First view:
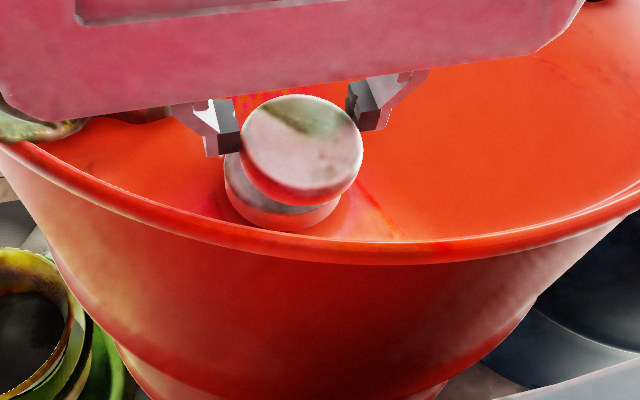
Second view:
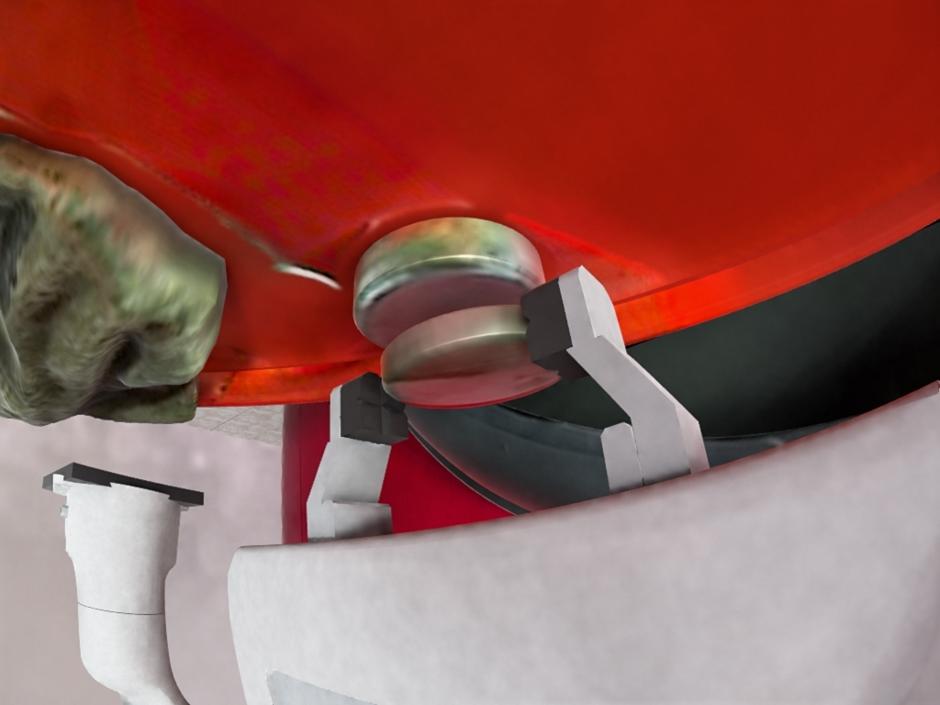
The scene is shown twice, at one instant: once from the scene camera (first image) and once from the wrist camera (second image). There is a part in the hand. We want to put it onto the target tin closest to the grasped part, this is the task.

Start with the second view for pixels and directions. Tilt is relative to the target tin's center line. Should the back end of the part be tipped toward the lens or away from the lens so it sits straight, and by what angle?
Toward the lens, 3°

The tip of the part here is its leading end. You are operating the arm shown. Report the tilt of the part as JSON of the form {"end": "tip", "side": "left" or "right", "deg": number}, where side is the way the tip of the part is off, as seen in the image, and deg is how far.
{"end": "tip", "side": "left", "deg": 3}

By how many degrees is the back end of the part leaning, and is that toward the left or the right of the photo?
3°, toward the right.

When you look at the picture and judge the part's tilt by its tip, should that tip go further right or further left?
The tip should go further right.

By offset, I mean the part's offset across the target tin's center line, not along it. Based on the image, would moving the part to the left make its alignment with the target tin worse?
No
